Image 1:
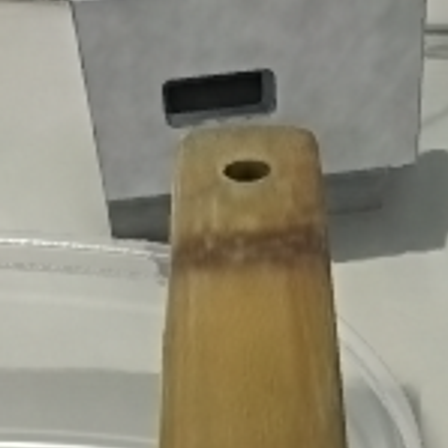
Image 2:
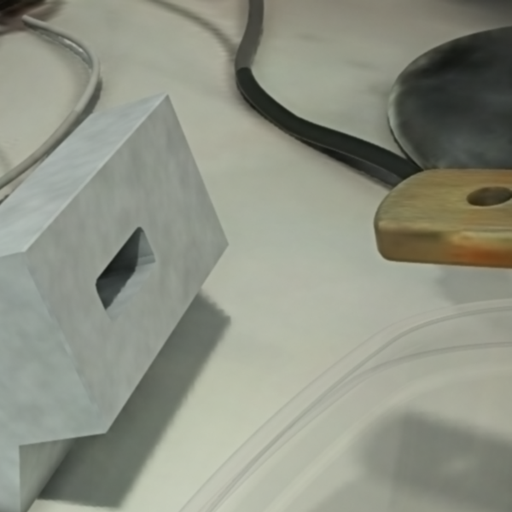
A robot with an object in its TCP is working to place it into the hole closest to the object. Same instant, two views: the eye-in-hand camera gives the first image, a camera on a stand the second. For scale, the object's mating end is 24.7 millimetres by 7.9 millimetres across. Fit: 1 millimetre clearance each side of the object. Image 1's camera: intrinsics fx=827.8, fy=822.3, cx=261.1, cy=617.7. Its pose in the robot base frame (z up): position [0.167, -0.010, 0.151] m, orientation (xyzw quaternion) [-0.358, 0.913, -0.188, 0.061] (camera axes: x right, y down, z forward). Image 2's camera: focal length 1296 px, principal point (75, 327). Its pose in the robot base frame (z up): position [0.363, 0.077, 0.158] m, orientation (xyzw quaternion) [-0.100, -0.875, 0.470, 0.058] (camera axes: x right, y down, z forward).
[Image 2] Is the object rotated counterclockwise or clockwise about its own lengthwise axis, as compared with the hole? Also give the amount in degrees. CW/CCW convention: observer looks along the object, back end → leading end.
1° clockwise
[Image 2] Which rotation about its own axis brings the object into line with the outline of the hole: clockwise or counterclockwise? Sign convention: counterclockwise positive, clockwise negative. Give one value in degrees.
+1
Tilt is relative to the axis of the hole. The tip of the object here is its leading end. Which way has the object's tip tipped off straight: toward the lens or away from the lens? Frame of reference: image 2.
Away from the lens, by 5°.
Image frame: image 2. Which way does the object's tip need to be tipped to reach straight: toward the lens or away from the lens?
Toward the lens, by 5°.
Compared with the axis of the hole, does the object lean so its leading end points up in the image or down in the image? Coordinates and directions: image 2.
up
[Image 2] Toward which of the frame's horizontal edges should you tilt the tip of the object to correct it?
Toward the bottom edge
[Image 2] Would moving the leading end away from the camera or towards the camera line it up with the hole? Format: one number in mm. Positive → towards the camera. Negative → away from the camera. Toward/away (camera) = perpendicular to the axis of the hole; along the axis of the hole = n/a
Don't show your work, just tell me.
-4.1
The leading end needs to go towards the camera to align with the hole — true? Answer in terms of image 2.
no
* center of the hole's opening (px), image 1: (220, 99)
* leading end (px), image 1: (246, 143)
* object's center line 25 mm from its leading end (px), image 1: (247, 212)
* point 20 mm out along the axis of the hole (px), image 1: (233, 115)
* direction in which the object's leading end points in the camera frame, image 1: [-0.02, -0.80, 0.60]
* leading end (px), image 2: (385, 212)
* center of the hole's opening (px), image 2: (127, 273)
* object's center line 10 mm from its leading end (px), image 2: (439, 215)
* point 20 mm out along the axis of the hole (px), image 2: (212, 254)
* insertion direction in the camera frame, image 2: [-0.83, 0.16, 0.53]
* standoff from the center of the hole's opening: 57.4 mm
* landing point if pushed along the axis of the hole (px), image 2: (116, 271)
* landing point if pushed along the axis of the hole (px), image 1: (204, 89)
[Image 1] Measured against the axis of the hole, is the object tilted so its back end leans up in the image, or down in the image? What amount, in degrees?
12° down
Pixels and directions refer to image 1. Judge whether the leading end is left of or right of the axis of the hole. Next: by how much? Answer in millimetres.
3.7 mm left
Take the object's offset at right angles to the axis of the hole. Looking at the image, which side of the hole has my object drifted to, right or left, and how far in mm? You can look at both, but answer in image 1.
Left, 3.7 mm
